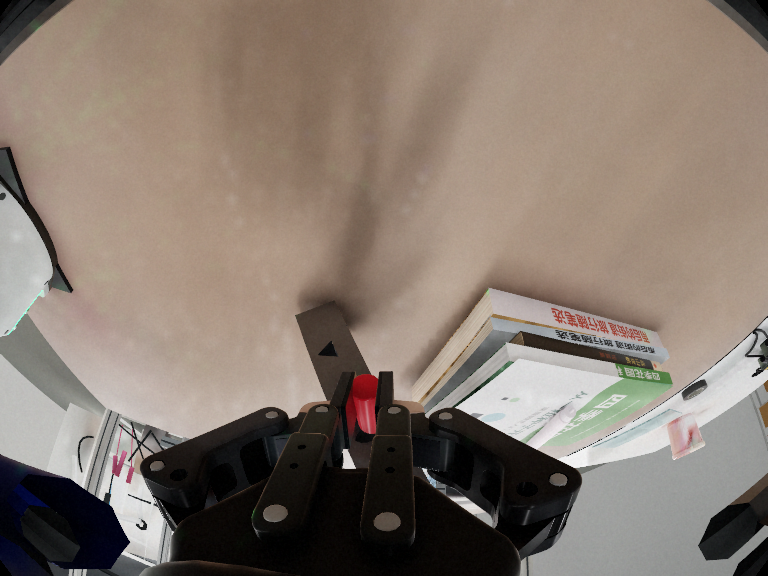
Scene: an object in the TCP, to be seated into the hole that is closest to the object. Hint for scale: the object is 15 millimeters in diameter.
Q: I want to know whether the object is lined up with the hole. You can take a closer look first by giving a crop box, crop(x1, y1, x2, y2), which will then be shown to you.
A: crop(330, 370, 430, 470)
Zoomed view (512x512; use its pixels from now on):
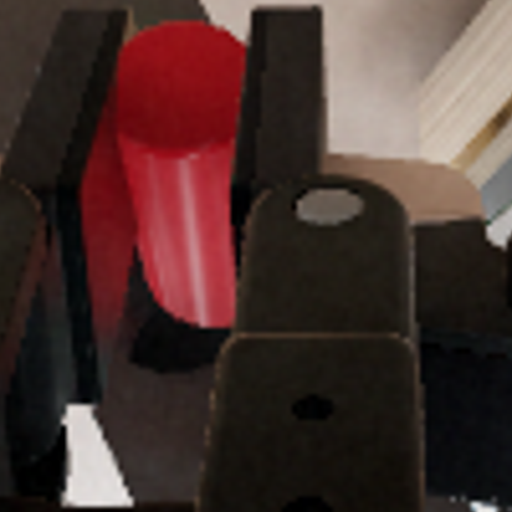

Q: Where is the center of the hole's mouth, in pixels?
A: (174, 301)

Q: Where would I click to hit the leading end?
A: (217, 271)

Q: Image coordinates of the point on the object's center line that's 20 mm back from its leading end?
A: (201, 186)

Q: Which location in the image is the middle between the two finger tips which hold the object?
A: (197, 102)

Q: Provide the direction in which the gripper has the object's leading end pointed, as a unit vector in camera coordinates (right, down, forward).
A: [0.05, 0.76, 0.65]

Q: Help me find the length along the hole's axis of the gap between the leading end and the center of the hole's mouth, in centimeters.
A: 0.40

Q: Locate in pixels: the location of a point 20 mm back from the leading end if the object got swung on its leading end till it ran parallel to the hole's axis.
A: (196, 205)

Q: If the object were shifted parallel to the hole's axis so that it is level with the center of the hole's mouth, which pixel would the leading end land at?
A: (220, 283)

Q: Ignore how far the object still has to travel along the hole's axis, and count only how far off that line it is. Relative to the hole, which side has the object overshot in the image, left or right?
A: Right

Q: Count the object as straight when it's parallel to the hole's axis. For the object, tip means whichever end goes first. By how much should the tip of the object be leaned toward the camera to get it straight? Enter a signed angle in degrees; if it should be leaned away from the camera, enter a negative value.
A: -6°

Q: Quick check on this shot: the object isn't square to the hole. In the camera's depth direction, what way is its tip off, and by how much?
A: Toward the camera, 6°

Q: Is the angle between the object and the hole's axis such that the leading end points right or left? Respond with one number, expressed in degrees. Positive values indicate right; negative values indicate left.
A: -3

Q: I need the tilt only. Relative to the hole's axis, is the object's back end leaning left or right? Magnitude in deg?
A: 3° right
